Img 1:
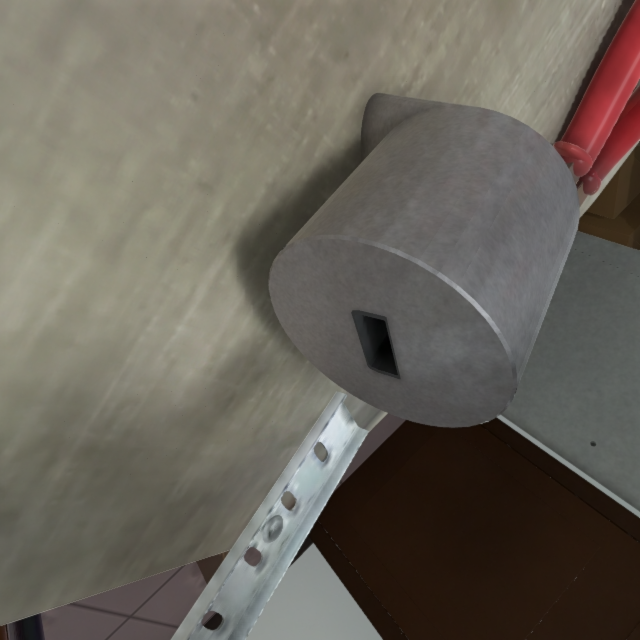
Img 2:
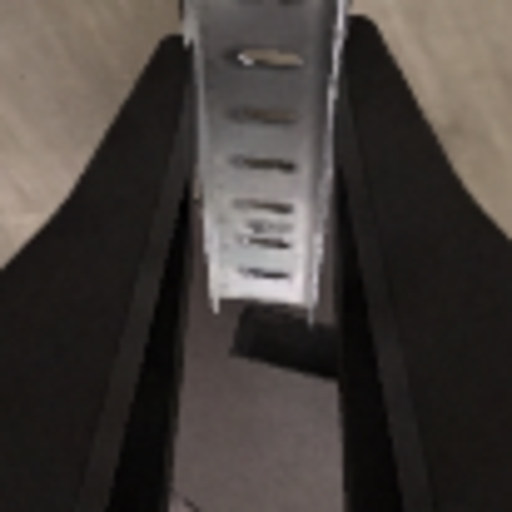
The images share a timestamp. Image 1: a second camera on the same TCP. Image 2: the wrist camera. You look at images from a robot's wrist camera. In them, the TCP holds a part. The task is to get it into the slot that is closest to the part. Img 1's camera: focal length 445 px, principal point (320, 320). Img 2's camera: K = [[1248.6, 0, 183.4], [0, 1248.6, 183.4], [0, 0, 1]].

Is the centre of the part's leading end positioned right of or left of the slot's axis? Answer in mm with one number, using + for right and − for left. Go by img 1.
+4
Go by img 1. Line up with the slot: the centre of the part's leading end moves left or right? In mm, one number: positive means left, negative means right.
+4
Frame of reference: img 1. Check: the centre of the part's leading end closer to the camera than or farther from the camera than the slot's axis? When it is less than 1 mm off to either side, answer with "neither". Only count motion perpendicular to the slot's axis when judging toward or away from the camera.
Farther
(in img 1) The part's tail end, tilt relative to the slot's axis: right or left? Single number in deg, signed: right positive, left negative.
-0.9
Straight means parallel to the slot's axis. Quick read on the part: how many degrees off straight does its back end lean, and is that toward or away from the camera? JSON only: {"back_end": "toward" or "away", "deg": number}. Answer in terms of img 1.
{"back_end": "away", "deg": 2.4}
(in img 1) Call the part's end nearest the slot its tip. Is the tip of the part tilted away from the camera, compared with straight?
No
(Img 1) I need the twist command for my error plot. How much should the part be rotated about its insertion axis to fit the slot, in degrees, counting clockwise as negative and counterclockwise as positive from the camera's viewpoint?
-8.0°
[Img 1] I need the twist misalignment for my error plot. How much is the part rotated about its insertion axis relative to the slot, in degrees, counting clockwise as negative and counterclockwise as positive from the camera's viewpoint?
8.0°
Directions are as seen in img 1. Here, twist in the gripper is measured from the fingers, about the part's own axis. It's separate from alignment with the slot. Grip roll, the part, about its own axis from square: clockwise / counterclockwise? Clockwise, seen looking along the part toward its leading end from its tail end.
Clockwise
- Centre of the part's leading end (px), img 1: (352, 411)
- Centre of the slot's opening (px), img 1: (376, 345)
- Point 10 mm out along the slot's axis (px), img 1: (357, 375)
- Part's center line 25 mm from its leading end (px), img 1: (295, 502)
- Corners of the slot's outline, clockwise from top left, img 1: (353, 312), (385, 320), (398, 375), (369, 366)
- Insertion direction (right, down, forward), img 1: [0.52, -0.69, 0.50]
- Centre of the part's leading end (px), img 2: (264, 308)
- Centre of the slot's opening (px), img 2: (304, 346)
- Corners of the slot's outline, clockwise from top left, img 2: (251, 307), (369, 338), (358, 386), (238, 354)
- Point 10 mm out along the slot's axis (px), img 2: (307, 330)
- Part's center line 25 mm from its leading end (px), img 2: (264, 251)
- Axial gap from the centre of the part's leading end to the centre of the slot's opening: 16 mm
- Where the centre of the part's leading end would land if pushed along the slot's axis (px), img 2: (262, 335)
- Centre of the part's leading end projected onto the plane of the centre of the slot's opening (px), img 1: (381, 363)
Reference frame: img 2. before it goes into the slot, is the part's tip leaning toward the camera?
yes
